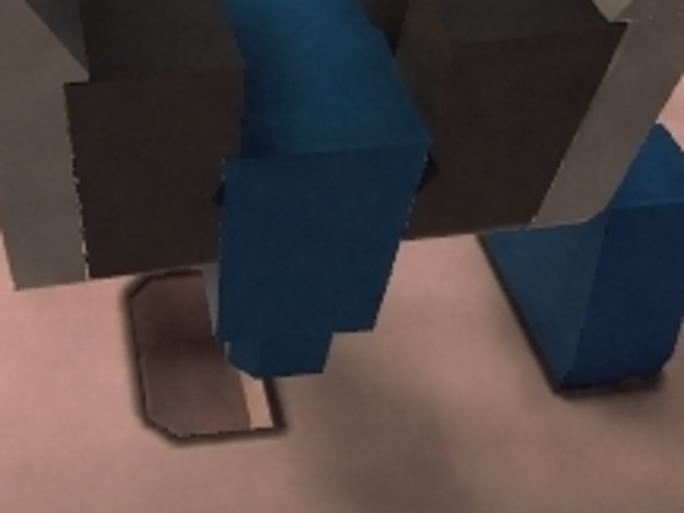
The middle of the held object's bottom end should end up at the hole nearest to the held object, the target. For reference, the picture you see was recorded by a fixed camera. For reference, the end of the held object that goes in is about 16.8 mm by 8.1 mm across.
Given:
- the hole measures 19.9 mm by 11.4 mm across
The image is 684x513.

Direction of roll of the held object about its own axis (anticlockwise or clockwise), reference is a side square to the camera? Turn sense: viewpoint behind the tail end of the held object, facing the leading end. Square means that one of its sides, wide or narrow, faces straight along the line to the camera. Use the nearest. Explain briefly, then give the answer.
Across its leading end, its midline runs from [217, 306] to [304, 299]
Square to the camera, that would run from [216, 297] to [305, 307]
So it's rolled about 15° anticlockwise
Final answer: Anticlockwise

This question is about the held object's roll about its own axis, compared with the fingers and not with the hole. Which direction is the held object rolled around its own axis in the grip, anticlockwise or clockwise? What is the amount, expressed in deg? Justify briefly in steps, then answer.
Across its leading end, its midline runs from [217, 306] to [304, 299]
Square in the fingers, that would run from [217, 308] to [303, 297]
So it's rolled about 3° clockwise
Final answer: Clockwise, 3 deg

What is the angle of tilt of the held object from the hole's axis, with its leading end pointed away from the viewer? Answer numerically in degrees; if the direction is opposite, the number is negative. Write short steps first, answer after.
Leading end at [260, 302]
20 mm back along its center line: [284, 116]
If it were straight, that would be at [282, 118]
The difference has a component of 1.8 px away from the viewer
At about 9.14 px/mm, that's 1.8 / 9.14 = 0.2 mm
Its tail end leans asin(0.2 / 20) = 1° that way, so its leading end points toward the viewer
Final answer: -1

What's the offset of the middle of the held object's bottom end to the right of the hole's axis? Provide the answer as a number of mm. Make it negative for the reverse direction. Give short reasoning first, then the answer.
Leading end at [260, 302], hole at [196, 346]
Gap along the axis ≈ 7.6 mm
Pushed straight in, it lands at [254, 353]
Its miss has a component of 59.0 px to the right
Scale that way ≈ 10.28 px/mm
Offset = 59.0 / 10.28 = 5.7 mm
Final answer: +5.7

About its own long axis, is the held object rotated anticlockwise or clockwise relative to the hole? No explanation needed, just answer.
Clockwise
